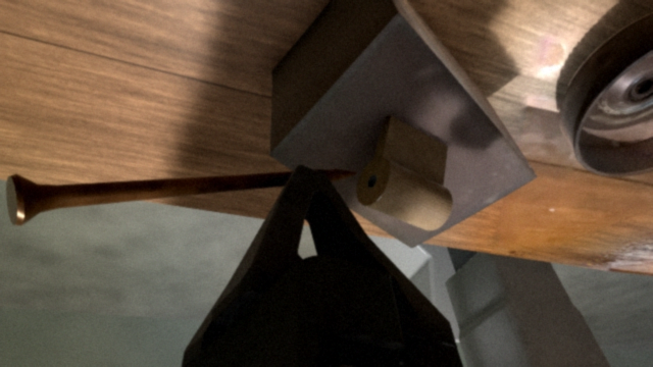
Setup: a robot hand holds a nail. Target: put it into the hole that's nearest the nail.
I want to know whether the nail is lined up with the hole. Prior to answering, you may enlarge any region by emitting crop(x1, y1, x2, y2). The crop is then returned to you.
crop(310, 100, 420, 210)
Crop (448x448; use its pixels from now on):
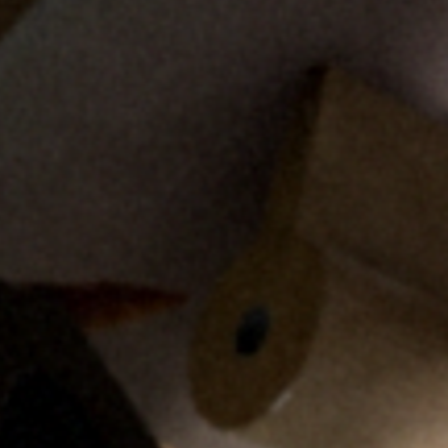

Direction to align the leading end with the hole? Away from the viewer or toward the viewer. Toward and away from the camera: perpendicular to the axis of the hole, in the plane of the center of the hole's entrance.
away

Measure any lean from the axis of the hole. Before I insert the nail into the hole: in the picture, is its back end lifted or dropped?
Dropped

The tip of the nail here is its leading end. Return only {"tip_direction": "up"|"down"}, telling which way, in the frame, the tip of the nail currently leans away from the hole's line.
{"tip_direction": "up"}

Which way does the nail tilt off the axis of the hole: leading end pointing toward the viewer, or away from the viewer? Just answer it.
away

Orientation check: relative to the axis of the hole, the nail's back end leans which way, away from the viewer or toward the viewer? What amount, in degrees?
25 degrees toward

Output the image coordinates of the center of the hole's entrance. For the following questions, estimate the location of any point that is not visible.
[252, 331]

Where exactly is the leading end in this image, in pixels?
[183, 298]

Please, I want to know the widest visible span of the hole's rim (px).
54

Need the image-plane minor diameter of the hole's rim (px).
29

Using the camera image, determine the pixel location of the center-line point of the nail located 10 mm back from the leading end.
[129, 302]

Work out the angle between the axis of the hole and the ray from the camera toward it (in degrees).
57

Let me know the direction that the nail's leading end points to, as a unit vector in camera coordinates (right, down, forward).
[0.67, -0.07, 0.74]

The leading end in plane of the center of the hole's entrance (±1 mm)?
no

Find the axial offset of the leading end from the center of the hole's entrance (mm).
12.2
